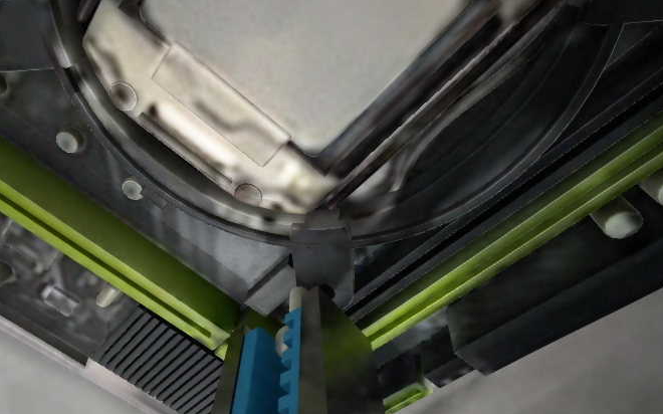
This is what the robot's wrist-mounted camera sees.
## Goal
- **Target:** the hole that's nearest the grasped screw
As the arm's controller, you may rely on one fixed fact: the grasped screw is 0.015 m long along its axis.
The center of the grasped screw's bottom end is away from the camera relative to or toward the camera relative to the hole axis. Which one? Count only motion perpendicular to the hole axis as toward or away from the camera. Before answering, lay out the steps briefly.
Leading end at [299, 292], hole at [324, 292]
Gap along the axis ≈ 0.5 mm
Pushed straight in, it lands at [299, 290]
Its miss has a component of 2.3 px away from the camera
Scale that way ≈ 3.57 px/mm
Offset = 2.3 / 3.57 = 0.6 mm
So: Away
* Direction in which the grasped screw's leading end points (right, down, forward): [0.04, -0.49, 0.87]
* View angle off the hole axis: 43 deg
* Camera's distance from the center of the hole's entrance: 9.4 cm
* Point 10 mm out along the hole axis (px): [320, 329]
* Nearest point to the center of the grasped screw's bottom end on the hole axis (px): [324, 294]
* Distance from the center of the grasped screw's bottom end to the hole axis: 5.3 mm
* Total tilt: 7 deg
